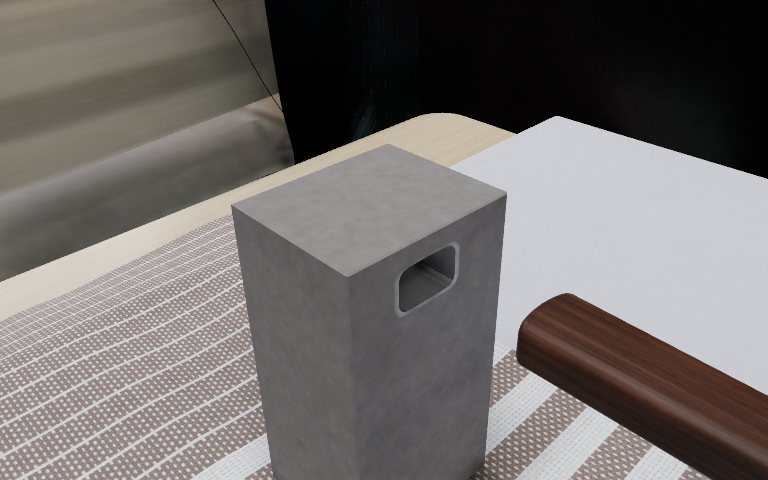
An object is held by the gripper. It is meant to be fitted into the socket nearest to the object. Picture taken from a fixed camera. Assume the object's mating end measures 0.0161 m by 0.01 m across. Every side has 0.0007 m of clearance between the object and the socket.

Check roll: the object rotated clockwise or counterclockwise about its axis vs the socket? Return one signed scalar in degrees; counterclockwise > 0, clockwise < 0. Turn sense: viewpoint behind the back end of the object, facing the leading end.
1
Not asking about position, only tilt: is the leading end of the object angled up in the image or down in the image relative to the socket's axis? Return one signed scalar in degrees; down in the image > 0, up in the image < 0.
-1
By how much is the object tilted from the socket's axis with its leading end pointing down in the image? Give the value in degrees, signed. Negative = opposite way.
-1
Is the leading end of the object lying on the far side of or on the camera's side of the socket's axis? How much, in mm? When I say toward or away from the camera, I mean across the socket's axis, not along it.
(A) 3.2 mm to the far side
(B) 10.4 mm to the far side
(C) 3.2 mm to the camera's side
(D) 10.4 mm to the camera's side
C
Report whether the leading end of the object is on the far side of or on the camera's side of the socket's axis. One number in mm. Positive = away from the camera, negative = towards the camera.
-3.2
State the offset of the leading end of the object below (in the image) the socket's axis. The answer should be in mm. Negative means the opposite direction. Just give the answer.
-2.6
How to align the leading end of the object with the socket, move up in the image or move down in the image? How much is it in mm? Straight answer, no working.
2.6 mm down
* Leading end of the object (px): (535, 322)
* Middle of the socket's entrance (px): (427, 278)
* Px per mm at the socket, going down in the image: 4.6
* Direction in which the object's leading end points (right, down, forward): [-0.67, -0.38, 0.63]
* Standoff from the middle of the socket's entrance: 28.3 mm
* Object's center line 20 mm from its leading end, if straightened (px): (633, 376)
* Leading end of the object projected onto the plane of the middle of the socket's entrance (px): (426, 263)
